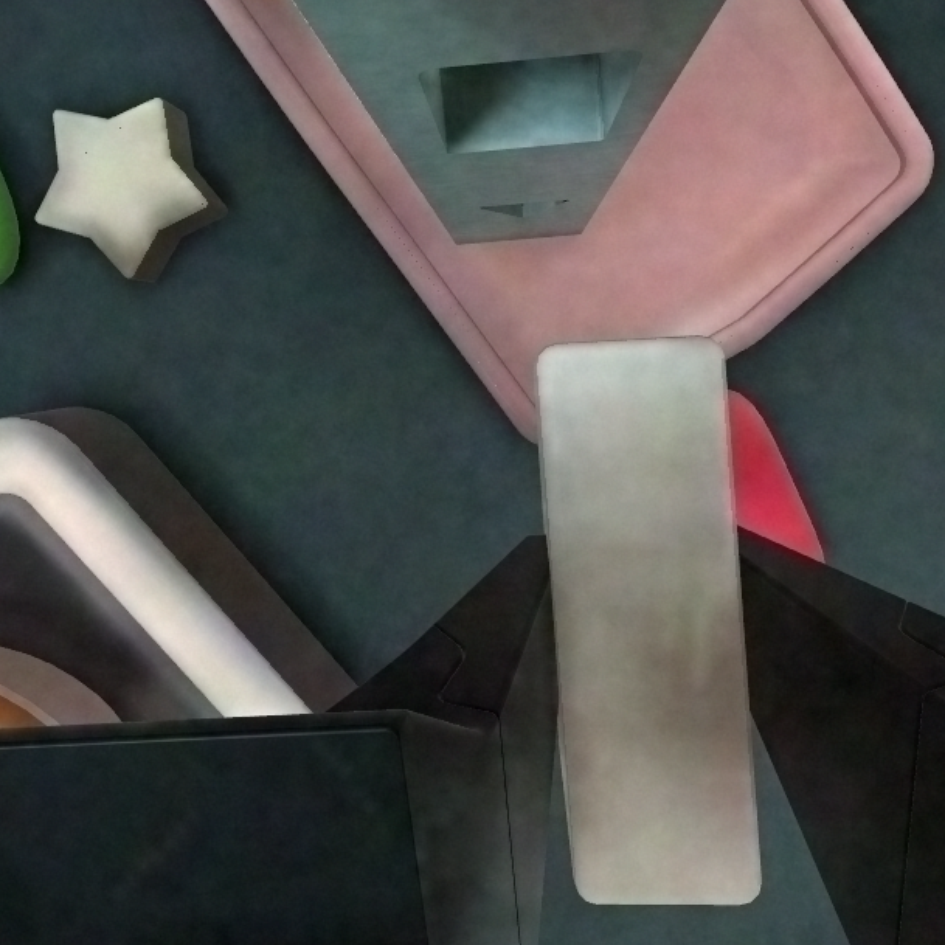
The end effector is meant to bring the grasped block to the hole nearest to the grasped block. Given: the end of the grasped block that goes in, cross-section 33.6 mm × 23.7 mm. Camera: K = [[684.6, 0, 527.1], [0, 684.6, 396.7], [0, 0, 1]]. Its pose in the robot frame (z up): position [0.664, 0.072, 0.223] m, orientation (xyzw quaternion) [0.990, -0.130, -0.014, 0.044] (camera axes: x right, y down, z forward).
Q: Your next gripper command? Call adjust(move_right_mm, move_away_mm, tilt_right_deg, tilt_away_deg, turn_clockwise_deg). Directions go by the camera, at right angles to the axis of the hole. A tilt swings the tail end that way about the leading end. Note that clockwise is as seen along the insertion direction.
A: adjust(-9.1, -7.3, 1, 3, 1)
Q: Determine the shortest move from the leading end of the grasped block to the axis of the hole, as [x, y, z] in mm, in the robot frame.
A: [-9.4, 1.7, 6.7]
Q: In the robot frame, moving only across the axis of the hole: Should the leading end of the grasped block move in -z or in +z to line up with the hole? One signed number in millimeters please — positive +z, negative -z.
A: 7
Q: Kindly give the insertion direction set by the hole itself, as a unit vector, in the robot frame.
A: [0.18, 0.98, 0.00]
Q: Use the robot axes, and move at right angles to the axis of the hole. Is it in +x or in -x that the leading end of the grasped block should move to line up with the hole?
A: -x
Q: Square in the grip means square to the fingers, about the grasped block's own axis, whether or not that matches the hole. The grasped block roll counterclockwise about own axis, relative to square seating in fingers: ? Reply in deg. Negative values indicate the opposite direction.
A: -2
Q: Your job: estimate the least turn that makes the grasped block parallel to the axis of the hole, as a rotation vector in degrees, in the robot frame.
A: [3, -1, 1]
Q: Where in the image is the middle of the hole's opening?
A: (528, 111)
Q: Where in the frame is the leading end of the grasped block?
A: (612, 343)
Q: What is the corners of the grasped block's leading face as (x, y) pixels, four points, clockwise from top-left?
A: (536, 343), (721, 330), (665, 343), (533, 352)
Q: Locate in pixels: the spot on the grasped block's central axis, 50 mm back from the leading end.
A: (633, 682)
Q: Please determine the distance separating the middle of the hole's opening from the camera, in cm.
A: 9.8 cm
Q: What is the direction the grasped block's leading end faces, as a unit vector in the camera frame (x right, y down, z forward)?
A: [-0.07, -1.00, -0.03]
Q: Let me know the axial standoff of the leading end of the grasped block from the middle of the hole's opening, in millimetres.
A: 31 mm
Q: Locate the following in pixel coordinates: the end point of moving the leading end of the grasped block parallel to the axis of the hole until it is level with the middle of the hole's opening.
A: (596, 120)
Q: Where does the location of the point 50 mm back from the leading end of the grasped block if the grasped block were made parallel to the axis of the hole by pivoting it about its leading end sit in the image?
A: (636, 672)
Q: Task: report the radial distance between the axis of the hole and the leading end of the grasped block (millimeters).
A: 12 mm
